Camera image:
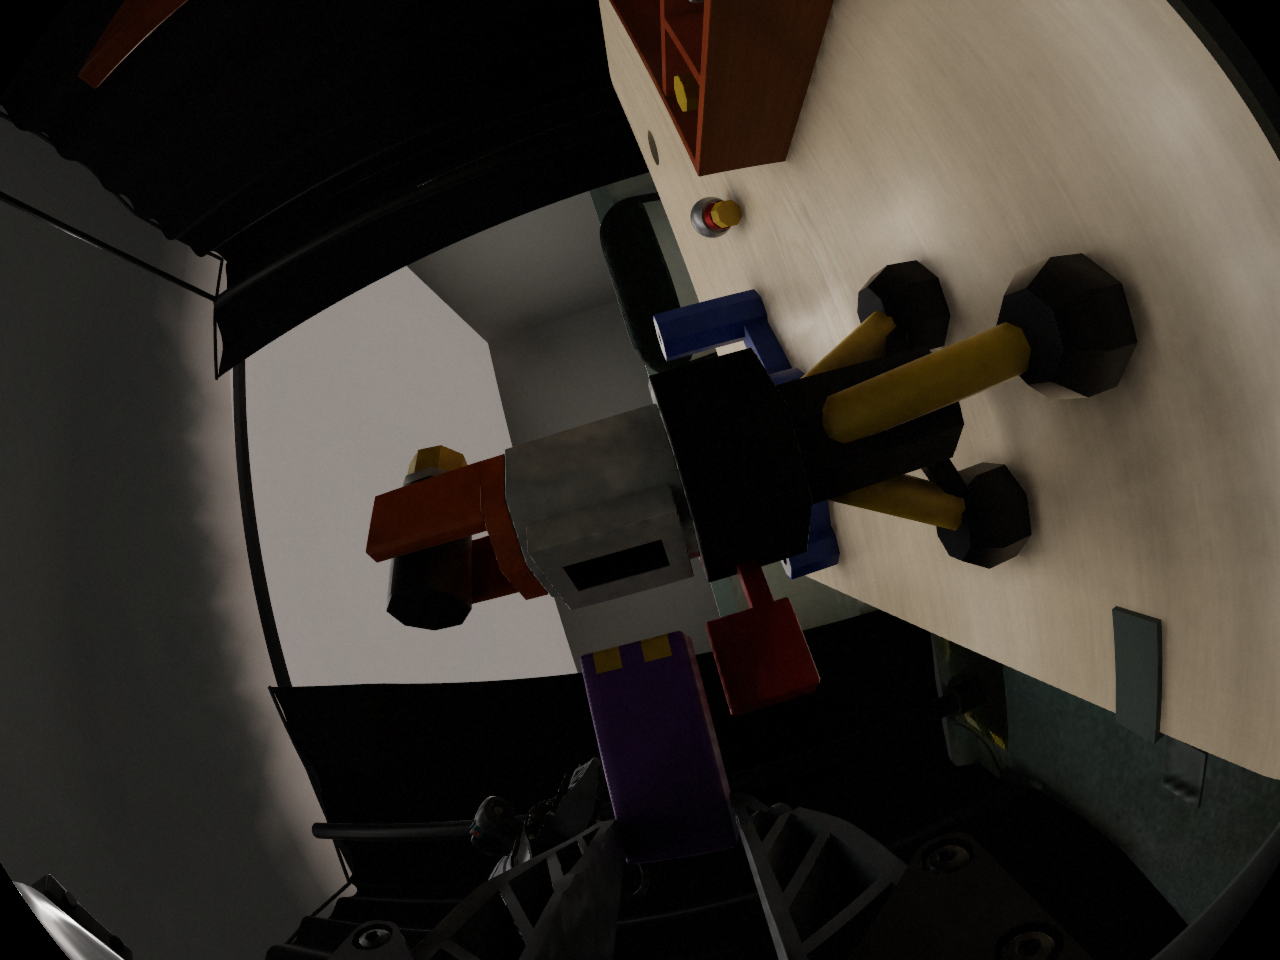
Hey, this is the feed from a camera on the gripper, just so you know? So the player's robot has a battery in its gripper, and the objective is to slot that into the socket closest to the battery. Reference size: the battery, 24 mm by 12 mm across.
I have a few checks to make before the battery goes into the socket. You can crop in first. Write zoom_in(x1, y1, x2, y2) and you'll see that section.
zoom_in(360, 430, 840, 910)
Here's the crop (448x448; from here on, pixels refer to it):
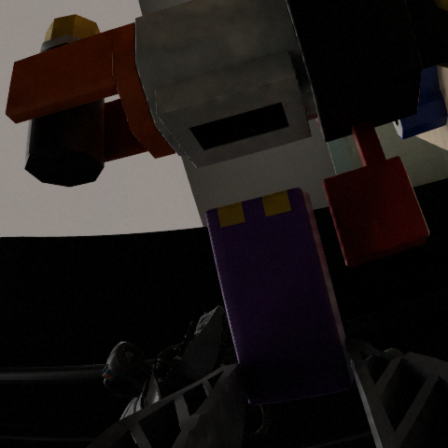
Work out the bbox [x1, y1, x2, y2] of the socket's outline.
[188, 101, 289, 150]
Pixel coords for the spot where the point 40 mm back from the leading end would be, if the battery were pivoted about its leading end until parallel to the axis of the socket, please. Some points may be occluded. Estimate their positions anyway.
(293, 362)
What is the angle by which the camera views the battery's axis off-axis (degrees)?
82 deg
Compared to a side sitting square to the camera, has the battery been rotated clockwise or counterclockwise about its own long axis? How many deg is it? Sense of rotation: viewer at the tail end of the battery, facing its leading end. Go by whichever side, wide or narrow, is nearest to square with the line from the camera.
Counterclockwise, 13 deg
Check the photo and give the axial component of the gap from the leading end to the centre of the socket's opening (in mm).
22.7 mm
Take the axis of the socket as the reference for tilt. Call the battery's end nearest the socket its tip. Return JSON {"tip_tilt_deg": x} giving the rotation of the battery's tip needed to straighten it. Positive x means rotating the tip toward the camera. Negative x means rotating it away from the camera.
{"tip_tilt_deg": -15}
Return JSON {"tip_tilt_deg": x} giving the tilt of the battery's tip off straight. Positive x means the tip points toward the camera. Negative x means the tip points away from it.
{"tip_tilt_deg": 15}
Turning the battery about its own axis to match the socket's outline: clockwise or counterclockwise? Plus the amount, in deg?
Clockwise, 5 deg
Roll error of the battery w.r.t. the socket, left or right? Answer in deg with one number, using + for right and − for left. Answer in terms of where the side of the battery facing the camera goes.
-5
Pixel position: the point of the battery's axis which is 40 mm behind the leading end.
(295, 358)
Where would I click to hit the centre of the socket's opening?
(240, 127)
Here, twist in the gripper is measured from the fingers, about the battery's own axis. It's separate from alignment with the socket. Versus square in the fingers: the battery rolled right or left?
Left
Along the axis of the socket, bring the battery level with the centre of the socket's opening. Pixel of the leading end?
(241, 123)
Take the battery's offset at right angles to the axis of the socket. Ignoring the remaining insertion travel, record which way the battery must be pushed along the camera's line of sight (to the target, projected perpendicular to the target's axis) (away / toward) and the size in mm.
Away, 1.9 mm
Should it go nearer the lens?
No
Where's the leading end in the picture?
(257, 200)
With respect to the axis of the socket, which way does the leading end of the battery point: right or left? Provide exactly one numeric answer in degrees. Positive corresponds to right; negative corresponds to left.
-1
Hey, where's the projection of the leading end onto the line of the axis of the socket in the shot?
(256, 203)
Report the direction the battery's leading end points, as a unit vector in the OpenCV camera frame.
[-0.22, -0.88, 0.43]
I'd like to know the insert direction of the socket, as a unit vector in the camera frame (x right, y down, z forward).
[-0.19, -0.73, 0.65]
